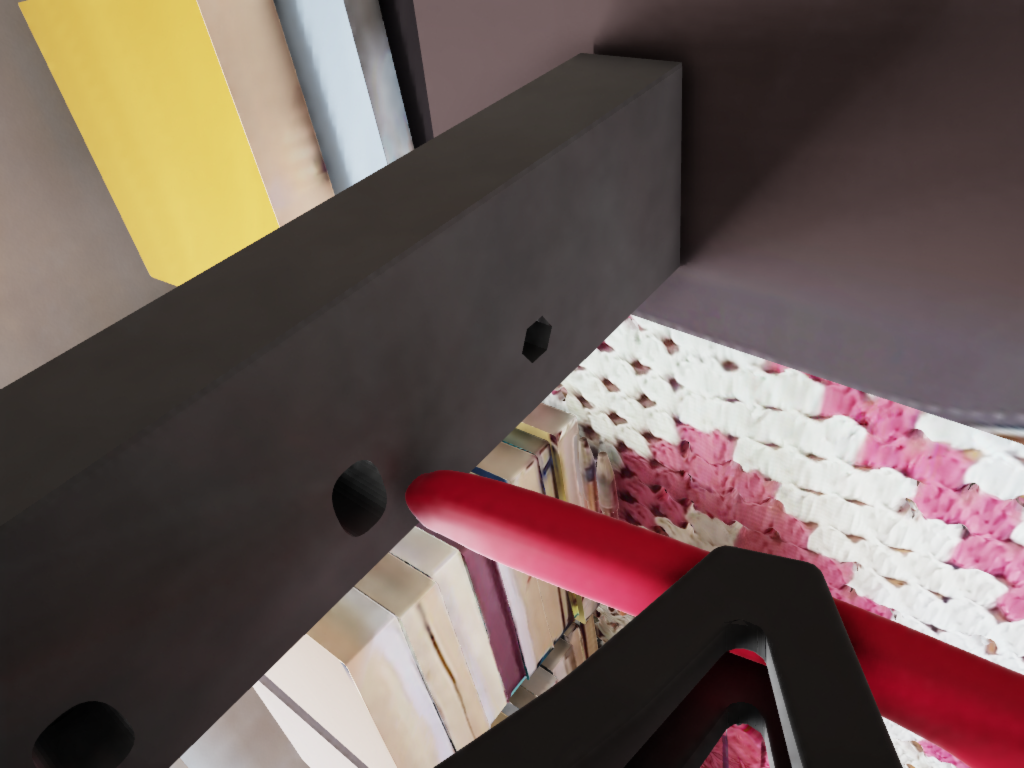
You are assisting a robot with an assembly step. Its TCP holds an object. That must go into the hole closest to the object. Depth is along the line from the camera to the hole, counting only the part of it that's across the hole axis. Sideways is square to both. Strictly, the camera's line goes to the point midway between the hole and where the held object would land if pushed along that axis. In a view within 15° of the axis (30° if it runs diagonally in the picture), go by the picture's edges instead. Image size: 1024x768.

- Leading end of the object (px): (412, 489)
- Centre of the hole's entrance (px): (360, 498)
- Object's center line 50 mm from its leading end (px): (638, 576)
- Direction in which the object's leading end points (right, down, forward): [-0.81, -0.20, 0.55]
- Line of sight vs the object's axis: 51°
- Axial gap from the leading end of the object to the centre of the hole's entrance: 4 mm
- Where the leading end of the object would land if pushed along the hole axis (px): (399, 482)
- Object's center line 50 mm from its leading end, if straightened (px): (627, 614)
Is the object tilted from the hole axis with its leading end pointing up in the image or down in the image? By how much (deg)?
Down, 7°
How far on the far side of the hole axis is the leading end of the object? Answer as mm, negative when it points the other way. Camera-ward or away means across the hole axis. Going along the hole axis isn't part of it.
8
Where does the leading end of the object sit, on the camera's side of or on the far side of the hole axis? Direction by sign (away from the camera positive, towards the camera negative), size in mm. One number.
8
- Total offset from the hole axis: 10 mm
